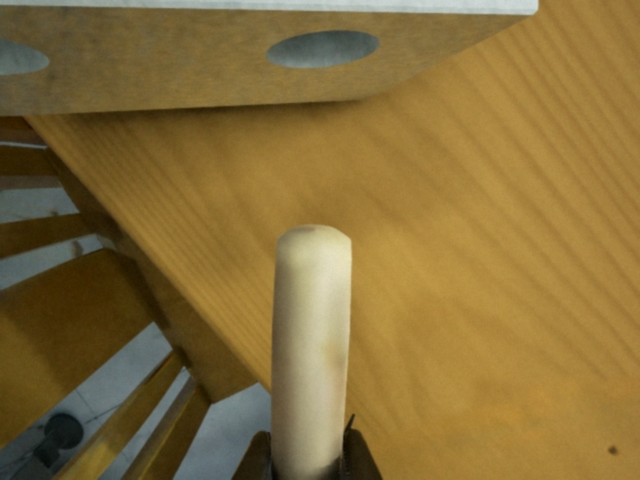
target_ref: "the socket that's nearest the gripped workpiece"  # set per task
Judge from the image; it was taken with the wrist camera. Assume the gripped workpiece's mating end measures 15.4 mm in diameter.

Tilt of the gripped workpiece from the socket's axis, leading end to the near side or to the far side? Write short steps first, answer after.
Leading end at (314, 230)
50 mm back along its center line: (306, 441)
If it were straight, that would be at (338, 470)
The difference has a component of 27.1 px to the far side
At about 3.49 px/mm, that's 27.1 / 3.49 = 7.8 mm
Its tail end leans asin(7.8 / 50) = 9° that way, so its leading end points to the near side
Final answer: near side
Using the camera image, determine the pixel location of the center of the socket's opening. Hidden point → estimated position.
(322, 51)
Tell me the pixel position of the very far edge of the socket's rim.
(322, 67)
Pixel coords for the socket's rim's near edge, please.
(322, 31)
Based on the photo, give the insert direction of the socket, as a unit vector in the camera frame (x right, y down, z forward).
[-0.09, -0.98, -0.18]
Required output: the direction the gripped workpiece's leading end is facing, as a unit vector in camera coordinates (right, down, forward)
[0.04, -0.94, -0.33]
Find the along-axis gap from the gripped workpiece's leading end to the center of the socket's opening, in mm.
29.6
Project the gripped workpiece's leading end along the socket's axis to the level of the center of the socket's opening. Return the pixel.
(297, 54)
